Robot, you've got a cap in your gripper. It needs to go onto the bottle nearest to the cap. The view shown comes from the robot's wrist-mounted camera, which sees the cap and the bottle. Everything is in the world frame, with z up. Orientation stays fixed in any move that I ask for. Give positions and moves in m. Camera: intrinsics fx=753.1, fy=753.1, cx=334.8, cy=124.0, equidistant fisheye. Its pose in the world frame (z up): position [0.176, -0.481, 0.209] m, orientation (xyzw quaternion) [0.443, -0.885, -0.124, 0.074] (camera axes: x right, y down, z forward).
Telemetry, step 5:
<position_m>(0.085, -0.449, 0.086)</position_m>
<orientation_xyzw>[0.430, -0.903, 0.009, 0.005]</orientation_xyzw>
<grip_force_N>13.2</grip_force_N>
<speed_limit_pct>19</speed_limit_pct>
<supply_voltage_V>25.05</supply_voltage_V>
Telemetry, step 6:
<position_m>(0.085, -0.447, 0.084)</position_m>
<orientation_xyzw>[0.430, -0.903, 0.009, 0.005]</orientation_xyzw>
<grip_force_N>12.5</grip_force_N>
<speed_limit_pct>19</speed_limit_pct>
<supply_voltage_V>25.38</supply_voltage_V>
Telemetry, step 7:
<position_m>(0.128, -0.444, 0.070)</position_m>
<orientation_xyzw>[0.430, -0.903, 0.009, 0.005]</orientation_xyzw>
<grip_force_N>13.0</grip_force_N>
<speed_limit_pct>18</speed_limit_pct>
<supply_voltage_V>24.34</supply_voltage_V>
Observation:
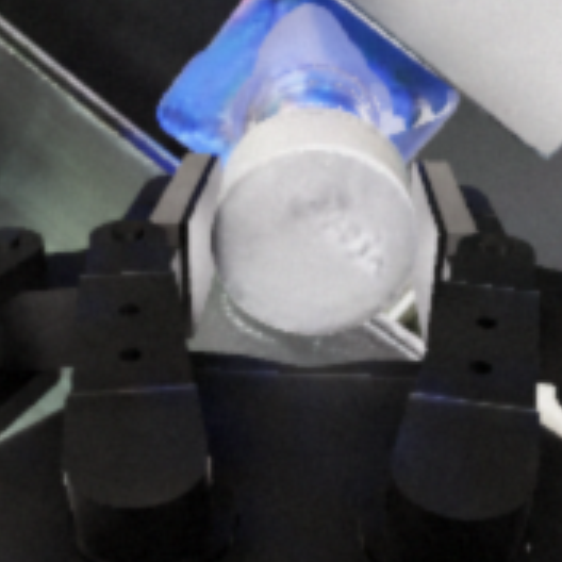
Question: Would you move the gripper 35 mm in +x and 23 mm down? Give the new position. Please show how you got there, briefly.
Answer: Now at (0.128, -0.444, 0.070)
Move by (0.035, 0.000, -0.023)
x: 0.128 + 0.035 = 0.163
y: -0.444 + 0.000 = -0.444
z: 0.070 - 0.023 = 0.047
Answer: (0.163, -0.444, 0.047)
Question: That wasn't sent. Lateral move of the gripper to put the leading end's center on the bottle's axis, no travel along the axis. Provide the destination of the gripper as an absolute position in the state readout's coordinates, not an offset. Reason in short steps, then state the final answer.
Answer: Now at (0.128, -0.444, 0.070)
Move by (-0.003, 0.002, 0.000)
x: 0.128 - 0.003 = 0.125
y: -0.444 + 0.002 = -0.442
z: 0.070 + 0.000 = 0.070
Answer: (0.125, -0.442, 0.070)
